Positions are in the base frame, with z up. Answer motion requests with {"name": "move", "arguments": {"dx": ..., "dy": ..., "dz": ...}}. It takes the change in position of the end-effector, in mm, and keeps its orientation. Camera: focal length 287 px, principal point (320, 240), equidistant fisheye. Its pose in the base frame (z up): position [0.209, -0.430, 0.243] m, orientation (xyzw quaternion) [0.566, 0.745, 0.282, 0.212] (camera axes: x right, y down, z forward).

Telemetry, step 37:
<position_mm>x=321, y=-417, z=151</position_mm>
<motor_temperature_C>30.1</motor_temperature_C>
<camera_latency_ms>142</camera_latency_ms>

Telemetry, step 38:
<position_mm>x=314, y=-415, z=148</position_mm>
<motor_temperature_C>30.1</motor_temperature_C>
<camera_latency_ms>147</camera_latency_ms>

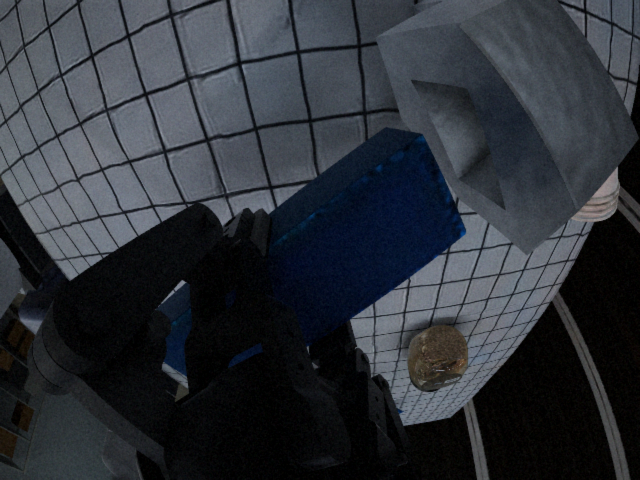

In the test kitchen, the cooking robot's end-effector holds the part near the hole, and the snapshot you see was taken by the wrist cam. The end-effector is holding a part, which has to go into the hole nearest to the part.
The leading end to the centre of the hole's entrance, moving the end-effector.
{"name": "move", "arguments": {"dx": -24, "dy": -2, "dz": 15}}
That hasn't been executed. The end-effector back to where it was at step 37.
{"name": "move", "arguments": {"dx": 7, "dy": -2, "dz": 3}}
